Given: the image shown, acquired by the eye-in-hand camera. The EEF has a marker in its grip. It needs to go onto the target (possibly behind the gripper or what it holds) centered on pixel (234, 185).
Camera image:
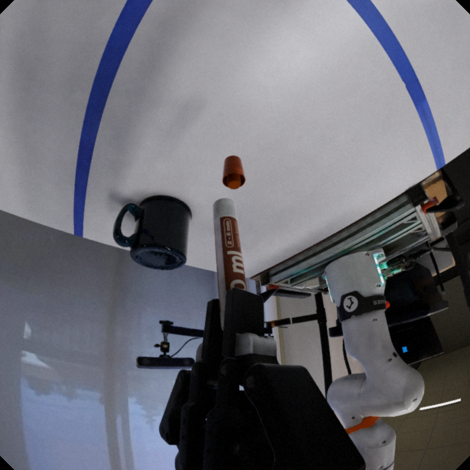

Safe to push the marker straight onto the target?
Not yet. Swing the marker's back end 3 degrees to the left and 3 degrees away from the viewer, pivoting on its leading end. Shift the marker 8.3 mm to the right and 8.5 mm toward the viewer. Then guide it straight on.
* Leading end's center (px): (224, 205)
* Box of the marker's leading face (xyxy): [212, 197, 235, 213]
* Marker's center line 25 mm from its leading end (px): (226, 232)
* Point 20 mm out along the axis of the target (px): (235, 205)
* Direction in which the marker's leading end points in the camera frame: [-0.10, -0.82, 0.56]
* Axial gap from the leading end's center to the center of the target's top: 13.0 mm
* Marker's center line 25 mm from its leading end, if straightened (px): (224, 233)
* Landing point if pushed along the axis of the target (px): (223, 193)
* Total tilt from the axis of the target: 5 degrees
